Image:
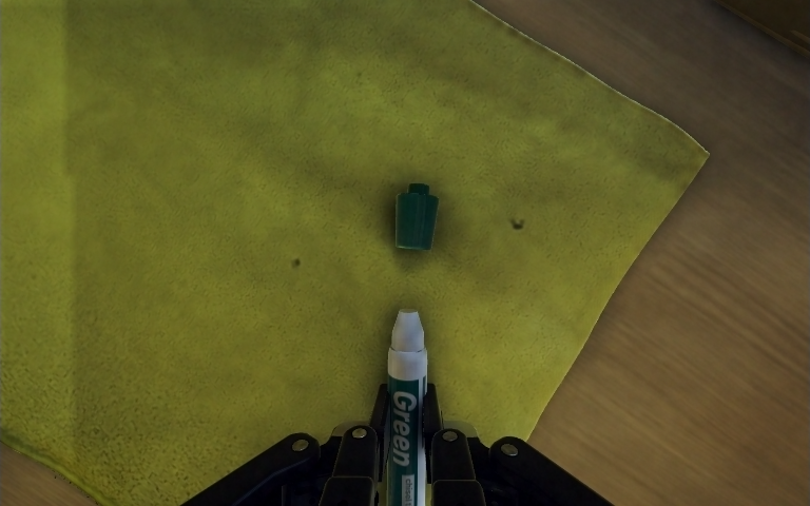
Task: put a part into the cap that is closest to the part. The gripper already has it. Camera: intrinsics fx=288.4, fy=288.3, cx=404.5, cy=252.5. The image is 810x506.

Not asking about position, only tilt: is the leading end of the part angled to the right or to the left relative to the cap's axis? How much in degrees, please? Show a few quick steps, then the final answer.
Leading end at (408, 310)
50 mm back along its center line: (406, 418)
If it were straight, that would be at (398, 418)
The difference has a component of 8.0 px to the right
At about 2.19 px/mm, that's 8.0 / 2.19 = 3.7 mm
Its rear end leans asin(3.7 / 50) = 4° that way, so its leading end points to the left
Answer: Left, 4°
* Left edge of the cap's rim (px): (397, 247)
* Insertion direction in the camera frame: [0.08, -1.00, -0.04]
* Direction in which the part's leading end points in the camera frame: [0.01, -1.00, -0.05]
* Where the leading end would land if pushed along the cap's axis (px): (413, 248)
